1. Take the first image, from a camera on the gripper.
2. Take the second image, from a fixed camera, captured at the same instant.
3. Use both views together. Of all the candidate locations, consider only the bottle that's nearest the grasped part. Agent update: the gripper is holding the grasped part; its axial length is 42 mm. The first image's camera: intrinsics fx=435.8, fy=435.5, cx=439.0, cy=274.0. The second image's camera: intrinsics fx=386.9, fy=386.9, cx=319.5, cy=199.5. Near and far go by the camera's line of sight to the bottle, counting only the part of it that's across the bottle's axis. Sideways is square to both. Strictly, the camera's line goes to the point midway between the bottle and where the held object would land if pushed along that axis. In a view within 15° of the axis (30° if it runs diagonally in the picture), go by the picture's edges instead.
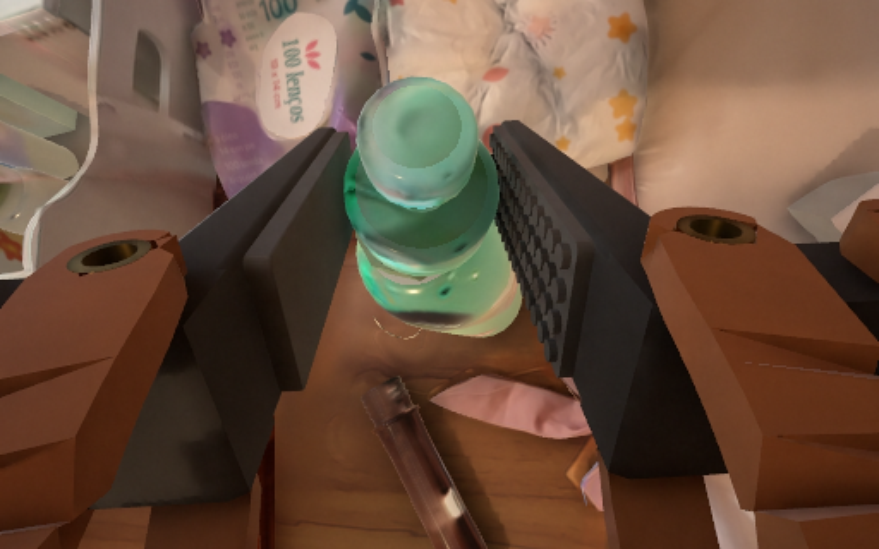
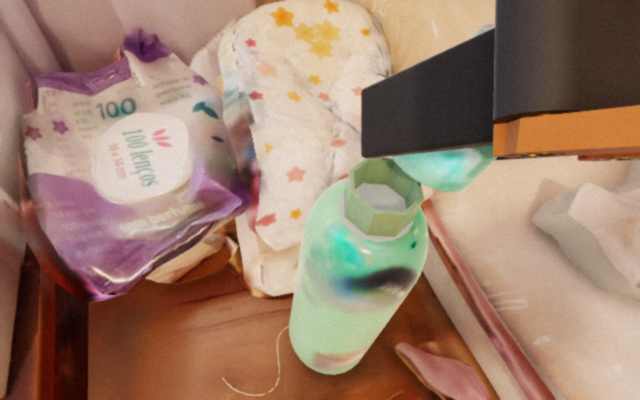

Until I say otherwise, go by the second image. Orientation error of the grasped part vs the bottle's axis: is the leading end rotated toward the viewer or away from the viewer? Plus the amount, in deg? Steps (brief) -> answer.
If it were straight, the grasped part would be seen about 49° from end-on
It's seen about 59° from end-on
Its back end leans 59 - 49 = 10° away from the viewer, so its leading end points toward the viewer
Answer: 10° toward

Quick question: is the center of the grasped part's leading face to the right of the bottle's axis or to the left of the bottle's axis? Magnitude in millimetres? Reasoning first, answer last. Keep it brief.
Leading end at [428, 154], bottle at [386, 184]
Gap along the axis ≈ 14.6 mm
Pushed straight on, it lands at [414, 181]
Its miss has a component of 25.1 px to the right
Scale that way ≈ 2.8 px/mm
Offset = 25.1 / 2.8 = 9.0 mm
Answer: 9.0 mm right

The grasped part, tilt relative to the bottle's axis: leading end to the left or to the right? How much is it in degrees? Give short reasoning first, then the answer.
Leading end at [428, 154]
10 mm back along its center line: [445, 132]
If it were straight, that would be at [438, 132]
The difference has a component of 6.2 px to the right
At about 3.24 px/mm, that's 6.2 / 3.24 = 1.9 mm
Its back end leans asin(1.9 / 10) = 11° that way, so its leading end points to the left
Answer: 11° left

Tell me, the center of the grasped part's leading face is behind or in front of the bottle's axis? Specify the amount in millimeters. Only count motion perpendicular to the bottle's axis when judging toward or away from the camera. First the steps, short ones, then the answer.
The second image: leading end at [428, 154], bottle at [386, 184]
The first image: leading end at [423, 210], bottle at [400, 225]
Let g be the gap along the axis, d the offset away from the second image's camera, and s the offset to the right in the second image
s ≈ 8.9 mm
In the second image it looks 14.3 mm out along the axis: 0.67 g + 0.74 d - 0.03 s = 14.3
In the first image it looks -6.6 mm across the axis (down is positive): -1.0 d - 0.03 s = -6.6
Solving: g = 14.7 mm, d = 6.3 mm
Answer: 6.3 mm behind
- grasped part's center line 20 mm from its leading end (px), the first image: [421, 180]
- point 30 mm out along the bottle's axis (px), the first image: [356, 189]
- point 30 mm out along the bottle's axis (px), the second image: [411, 120]
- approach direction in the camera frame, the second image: [-0.11, 0.60, 0.79]
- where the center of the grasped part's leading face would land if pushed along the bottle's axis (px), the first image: [437, 225]

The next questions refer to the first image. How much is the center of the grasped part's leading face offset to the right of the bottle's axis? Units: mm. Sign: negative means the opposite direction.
11.0

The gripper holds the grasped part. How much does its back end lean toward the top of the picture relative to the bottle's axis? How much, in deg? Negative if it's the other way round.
0
